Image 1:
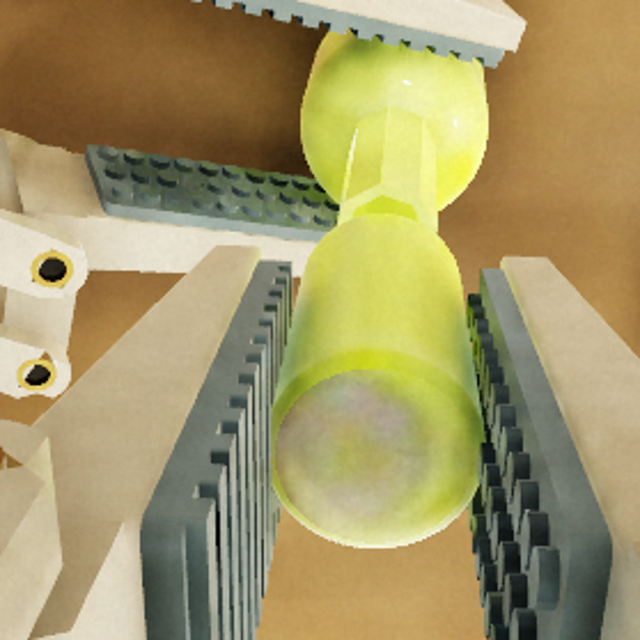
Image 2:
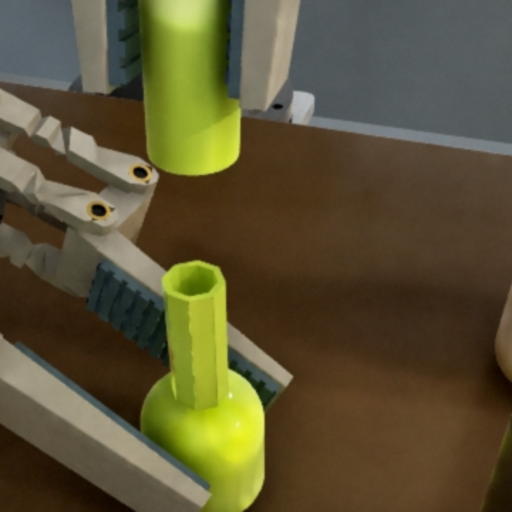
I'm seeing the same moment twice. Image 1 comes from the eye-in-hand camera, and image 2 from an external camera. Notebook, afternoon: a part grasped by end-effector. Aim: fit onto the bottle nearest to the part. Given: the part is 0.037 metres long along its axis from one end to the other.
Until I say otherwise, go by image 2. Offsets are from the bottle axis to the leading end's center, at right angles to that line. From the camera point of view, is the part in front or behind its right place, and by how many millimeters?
Behind, 3.9 mm
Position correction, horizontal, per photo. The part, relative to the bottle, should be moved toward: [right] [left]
Left
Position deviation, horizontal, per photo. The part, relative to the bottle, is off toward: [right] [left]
Right
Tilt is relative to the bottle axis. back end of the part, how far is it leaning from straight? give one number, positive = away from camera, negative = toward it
+4°
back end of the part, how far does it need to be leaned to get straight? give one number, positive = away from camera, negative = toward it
-4°
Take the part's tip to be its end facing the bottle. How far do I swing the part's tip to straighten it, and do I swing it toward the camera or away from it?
4°, away from the camera
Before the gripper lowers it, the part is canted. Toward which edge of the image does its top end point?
Right
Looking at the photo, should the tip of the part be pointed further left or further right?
It should be pointed further right.
